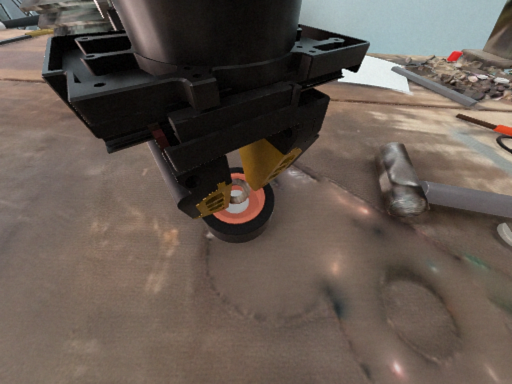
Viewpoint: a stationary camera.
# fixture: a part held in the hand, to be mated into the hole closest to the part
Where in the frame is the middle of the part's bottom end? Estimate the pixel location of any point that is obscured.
x=235, y=191

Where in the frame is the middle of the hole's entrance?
x=236, y=195

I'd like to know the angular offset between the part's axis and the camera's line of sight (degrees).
35°

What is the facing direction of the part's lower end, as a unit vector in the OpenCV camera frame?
[-0.03, 0.57, 0.82]

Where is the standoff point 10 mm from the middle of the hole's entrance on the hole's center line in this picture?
x=235, y=188

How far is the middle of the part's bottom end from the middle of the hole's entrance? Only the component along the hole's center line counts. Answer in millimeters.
3.6 mm

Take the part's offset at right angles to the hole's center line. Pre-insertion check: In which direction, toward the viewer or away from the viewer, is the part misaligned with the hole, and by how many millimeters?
Away from the viewer, 1.9 mm
